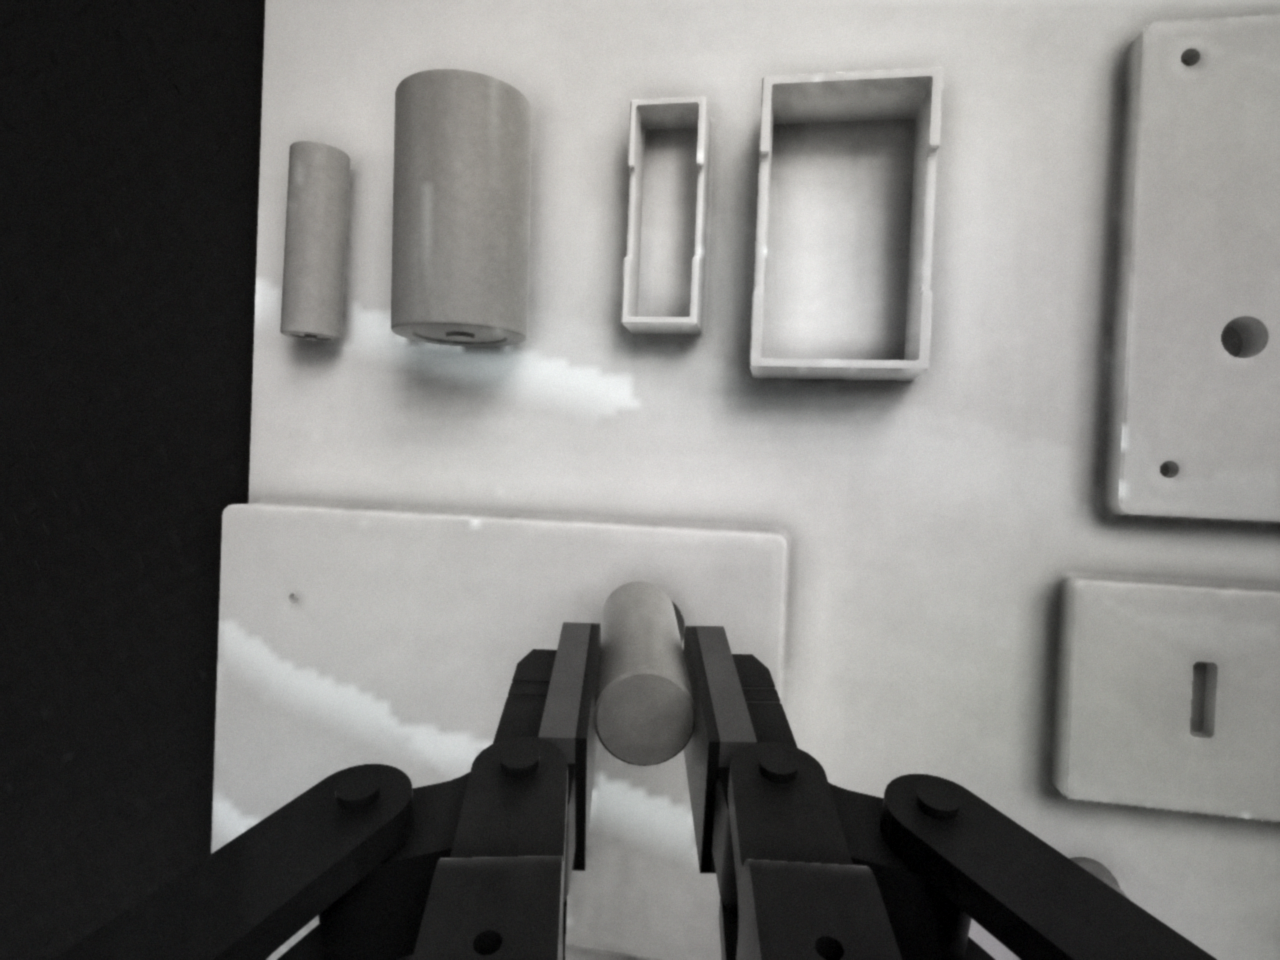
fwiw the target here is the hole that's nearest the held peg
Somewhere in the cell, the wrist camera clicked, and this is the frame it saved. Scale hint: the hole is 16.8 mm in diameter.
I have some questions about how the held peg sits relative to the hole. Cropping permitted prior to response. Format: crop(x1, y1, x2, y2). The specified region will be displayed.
crop(530, 490, 770, 730)
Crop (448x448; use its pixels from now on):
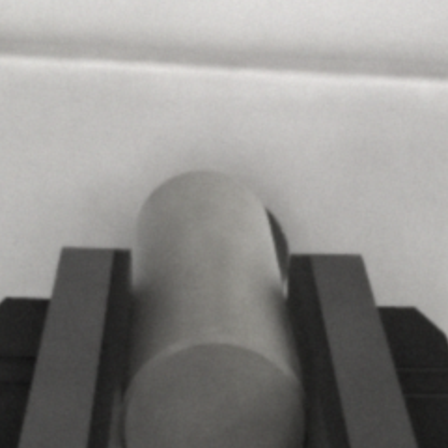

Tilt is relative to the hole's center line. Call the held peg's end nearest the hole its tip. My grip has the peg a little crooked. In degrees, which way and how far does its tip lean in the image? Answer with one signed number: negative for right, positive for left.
12°

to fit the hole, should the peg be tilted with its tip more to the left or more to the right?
right

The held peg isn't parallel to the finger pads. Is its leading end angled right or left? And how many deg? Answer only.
0°

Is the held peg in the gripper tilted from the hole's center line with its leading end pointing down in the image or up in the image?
up

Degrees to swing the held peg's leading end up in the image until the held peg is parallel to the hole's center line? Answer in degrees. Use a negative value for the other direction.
-8

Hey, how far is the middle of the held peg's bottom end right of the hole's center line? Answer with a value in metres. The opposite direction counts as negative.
0.0001

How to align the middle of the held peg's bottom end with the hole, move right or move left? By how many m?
0.0001 m left

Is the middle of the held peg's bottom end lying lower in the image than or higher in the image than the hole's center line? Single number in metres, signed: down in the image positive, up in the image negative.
-0.0058

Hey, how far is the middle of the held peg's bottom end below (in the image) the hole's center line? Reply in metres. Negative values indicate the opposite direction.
-0.0058
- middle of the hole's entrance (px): [223, 257]
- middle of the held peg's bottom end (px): [202, 235]
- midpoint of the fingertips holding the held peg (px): [208, 375]
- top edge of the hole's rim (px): [223, 191]
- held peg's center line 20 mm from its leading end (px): [206, 297]
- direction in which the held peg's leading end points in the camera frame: [-0.02, -0.15, 0.99]
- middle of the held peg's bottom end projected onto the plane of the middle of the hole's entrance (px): [224, 212]
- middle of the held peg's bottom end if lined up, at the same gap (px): [201, 283]
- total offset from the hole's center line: 0.0058 m
